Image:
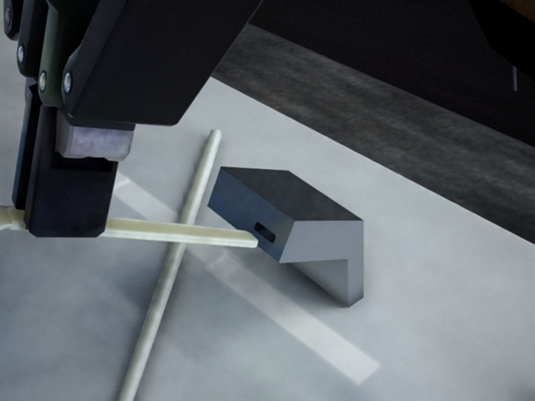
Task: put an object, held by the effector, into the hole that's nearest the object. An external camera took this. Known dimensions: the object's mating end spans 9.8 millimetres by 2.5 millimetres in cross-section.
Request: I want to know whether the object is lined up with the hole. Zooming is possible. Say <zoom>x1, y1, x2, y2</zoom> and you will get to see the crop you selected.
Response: <zoom>160, 200, 290, 330</zoom>
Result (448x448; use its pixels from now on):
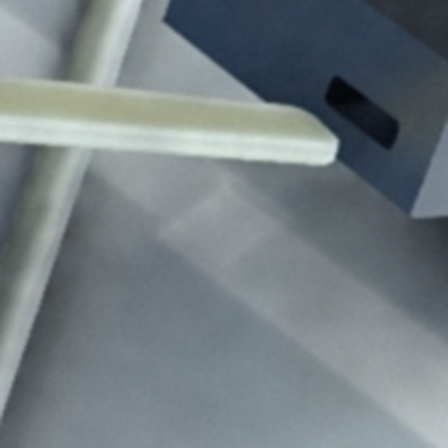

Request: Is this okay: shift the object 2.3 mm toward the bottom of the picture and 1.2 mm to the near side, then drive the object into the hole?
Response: Not yet. That move goes the wrong way. Swing the object's back end 5.8° toward the bottom of the picture and 10.5° to the near side, pivoting on its leading end. Shift the object 2.3 mm toward the top of the picture and 1.2 mm to the near side. Then guide it straight in.
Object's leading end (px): (323, 136)
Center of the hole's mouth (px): (361, 112)
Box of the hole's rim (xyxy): [325, 75, 399, 149]
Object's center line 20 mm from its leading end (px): (146, 120)
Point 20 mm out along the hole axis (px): (210, 115)
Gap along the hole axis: 4.1 mm
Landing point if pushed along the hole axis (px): (353, 135)
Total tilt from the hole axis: 12.0°
